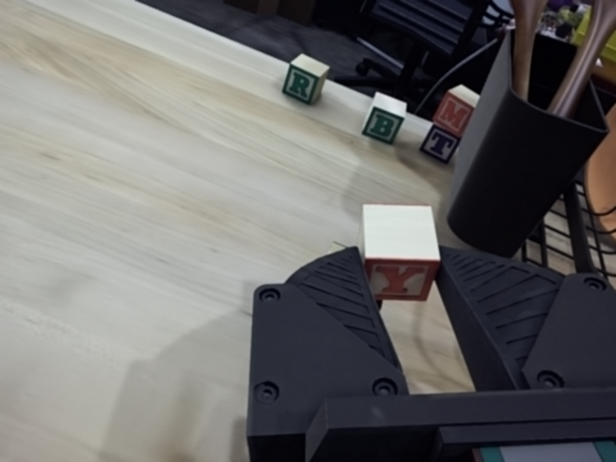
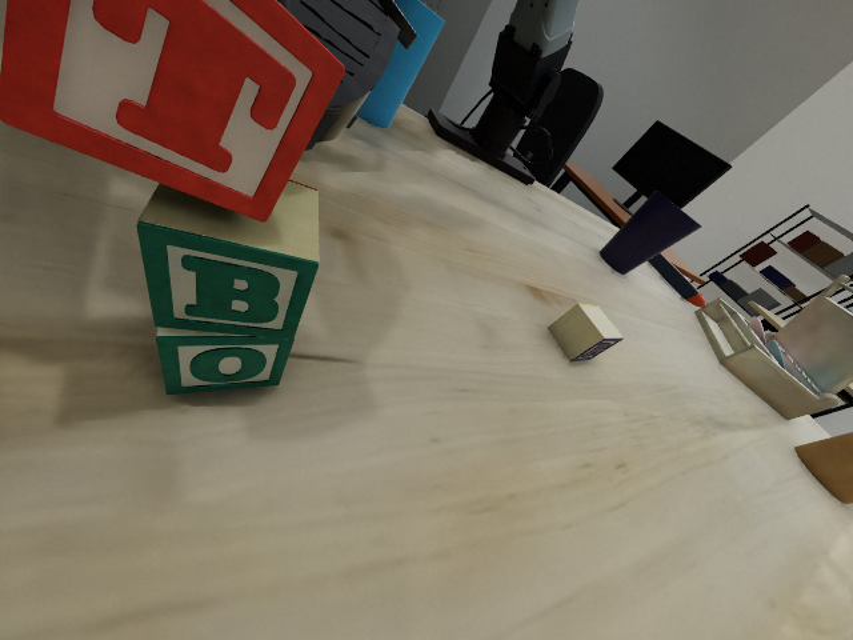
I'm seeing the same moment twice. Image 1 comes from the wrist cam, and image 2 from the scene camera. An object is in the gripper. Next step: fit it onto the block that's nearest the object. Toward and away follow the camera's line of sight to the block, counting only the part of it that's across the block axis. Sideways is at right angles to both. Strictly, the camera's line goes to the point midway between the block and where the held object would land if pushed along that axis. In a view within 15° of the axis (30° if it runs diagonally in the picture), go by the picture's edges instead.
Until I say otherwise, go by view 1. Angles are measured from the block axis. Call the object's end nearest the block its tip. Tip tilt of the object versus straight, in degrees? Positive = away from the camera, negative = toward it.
+14°

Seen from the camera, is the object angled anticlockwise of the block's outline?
Yes

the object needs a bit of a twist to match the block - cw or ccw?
cw

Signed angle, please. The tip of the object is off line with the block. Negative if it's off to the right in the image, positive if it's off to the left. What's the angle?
-12°

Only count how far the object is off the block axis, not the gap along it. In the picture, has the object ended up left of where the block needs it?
No

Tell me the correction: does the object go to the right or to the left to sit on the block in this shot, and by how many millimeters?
To the left, 13.0 millimeters

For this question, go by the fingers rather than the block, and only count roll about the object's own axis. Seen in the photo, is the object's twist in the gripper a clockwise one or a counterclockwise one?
It's a clockwise twist.

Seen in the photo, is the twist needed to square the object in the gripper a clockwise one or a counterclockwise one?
It's a counterclockwise twist.
